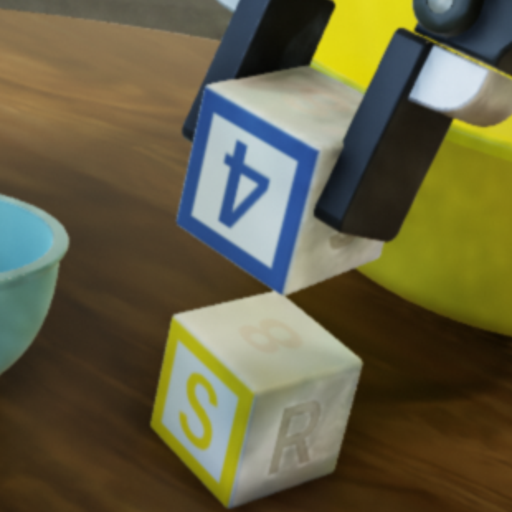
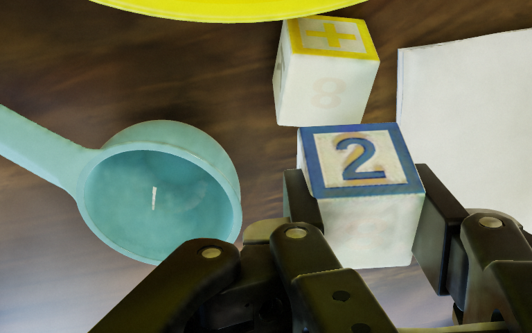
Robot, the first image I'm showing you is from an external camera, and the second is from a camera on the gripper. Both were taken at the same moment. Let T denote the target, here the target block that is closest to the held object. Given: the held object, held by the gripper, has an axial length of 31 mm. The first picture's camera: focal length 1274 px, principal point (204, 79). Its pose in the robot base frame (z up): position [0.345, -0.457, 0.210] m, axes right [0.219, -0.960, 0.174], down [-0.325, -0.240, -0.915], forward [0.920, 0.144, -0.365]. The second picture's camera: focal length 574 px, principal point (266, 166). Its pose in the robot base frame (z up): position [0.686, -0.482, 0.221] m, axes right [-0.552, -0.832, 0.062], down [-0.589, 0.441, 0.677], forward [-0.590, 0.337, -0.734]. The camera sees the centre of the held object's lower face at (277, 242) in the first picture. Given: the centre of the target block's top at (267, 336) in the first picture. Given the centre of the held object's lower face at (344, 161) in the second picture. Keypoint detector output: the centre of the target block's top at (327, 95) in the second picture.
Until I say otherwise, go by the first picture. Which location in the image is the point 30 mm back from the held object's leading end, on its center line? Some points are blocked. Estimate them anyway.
(310, 104)

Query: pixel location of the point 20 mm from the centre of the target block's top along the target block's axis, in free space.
(286, 253)

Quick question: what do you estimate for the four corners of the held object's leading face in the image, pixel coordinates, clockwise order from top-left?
(171, 225), (273, 193), (382, 259), (282, 299)

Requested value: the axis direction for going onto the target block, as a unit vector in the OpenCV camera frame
[-0.17, 0.91, 0.36]

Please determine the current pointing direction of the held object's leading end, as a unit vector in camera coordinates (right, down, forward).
[-0.18, 0.91, 0.36]

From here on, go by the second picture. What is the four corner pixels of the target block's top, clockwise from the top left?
(290, 52), (381, 60), (359, 132), (276, 126)

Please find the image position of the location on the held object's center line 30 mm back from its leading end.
(363, 234)

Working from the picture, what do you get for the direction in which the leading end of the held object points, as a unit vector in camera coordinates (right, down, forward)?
[-0.07, -0.67, 0.74]

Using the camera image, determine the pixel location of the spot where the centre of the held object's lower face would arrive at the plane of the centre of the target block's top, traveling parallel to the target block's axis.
(332, 110)

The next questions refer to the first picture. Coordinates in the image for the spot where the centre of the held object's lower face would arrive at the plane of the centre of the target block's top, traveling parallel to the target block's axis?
(253, 351)

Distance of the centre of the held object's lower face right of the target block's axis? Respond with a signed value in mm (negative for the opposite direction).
-2.2

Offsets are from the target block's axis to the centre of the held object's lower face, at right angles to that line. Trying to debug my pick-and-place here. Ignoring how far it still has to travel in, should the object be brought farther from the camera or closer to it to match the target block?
Farther

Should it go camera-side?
No.

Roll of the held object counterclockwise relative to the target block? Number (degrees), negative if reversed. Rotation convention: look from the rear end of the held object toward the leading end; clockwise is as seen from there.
9

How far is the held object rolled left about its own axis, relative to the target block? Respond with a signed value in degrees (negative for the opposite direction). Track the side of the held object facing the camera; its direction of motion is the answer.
-9
